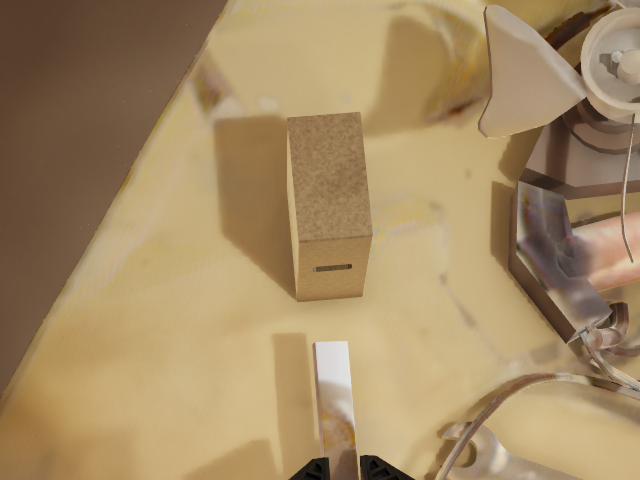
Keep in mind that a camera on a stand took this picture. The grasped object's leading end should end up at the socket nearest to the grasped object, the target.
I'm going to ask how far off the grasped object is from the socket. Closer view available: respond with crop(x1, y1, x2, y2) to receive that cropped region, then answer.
crop(170, 220, 430, 480)
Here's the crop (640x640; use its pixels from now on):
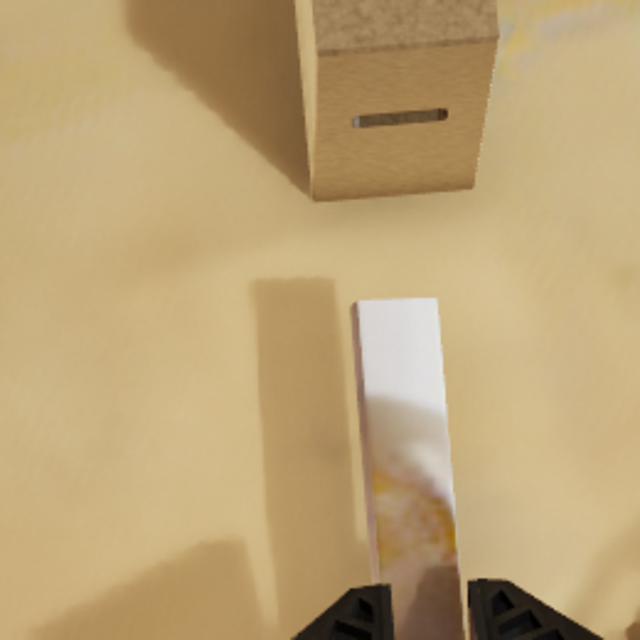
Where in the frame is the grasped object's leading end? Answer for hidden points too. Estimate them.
(393, 302)
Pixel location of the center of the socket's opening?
(399, 118)
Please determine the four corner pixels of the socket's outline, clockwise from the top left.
(351, 115), (448, 107), (447, 120), (351, 128)
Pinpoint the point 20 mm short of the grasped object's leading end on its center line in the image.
(408, 481)
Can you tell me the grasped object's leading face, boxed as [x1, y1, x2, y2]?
[348, 297, 438, 308]
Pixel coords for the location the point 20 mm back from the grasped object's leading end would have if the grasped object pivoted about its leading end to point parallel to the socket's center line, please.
(410, 481)
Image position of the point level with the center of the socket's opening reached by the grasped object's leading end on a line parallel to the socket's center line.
(376, 126)
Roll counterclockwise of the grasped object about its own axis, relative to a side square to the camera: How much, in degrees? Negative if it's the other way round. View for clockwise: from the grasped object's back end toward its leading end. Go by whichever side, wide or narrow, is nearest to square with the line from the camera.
-13
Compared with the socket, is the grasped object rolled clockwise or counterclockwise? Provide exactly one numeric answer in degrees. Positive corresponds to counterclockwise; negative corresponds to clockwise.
-11
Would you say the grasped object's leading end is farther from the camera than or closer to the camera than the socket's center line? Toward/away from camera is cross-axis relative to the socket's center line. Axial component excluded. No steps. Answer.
Farther
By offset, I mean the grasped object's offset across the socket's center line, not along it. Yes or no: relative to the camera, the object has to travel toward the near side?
Yes
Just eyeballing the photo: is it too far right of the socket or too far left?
It's too far left.
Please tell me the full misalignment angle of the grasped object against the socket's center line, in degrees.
1
